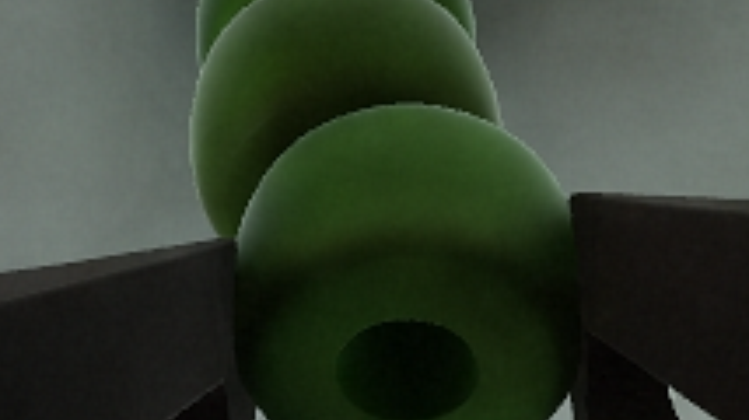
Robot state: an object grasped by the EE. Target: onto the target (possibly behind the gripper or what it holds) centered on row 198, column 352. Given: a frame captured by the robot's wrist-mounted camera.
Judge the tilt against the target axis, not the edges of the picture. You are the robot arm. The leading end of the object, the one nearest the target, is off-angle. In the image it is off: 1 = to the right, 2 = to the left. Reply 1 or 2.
1

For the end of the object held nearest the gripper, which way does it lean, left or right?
left

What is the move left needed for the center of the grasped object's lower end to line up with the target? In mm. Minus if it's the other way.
4.7

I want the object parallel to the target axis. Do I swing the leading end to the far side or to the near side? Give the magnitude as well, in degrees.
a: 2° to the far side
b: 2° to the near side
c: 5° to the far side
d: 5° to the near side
b

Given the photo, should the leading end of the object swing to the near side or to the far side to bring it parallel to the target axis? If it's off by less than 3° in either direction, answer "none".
none
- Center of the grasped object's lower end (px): x=410, y=219
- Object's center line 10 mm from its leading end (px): x=408, y=297
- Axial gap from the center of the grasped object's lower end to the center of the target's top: 3.5 mm
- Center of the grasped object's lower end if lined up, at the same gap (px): x=355, y=224
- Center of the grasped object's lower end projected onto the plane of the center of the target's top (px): x=406, y=194
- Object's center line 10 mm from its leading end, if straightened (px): x=422, y=299
